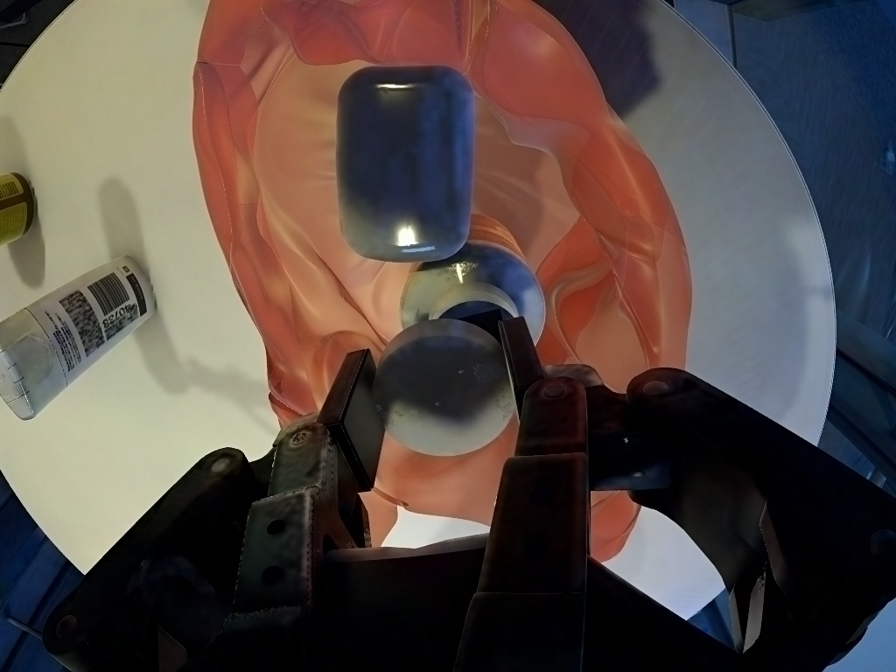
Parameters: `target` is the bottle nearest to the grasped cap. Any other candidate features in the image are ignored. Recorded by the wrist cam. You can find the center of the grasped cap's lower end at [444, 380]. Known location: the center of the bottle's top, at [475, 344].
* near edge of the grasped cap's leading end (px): [440, 318]
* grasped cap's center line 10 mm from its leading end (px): [443, 400]
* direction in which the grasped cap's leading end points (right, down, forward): [0.00, -0.43, 0.90]
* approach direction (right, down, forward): [0.01, -0.44, 0.90]
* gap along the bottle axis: 20.7 mm
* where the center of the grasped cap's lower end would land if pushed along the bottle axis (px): [445, 347]
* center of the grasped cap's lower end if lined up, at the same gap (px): [479, 376]
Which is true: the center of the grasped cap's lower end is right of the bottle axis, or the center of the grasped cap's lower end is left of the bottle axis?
left
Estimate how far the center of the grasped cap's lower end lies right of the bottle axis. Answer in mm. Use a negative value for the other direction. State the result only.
-10.3
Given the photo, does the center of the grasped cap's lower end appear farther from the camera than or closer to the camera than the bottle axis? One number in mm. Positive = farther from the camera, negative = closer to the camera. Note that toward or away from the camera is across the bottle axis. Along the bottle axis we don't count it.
+0.9
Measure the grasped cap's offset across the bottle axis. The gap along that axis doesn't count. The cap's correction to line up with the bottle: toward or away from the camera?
Toward
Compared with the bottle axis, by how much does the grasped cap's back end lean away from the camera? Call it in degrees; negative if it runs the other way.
0
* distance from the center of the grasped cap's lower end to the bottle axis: 10.3 mm
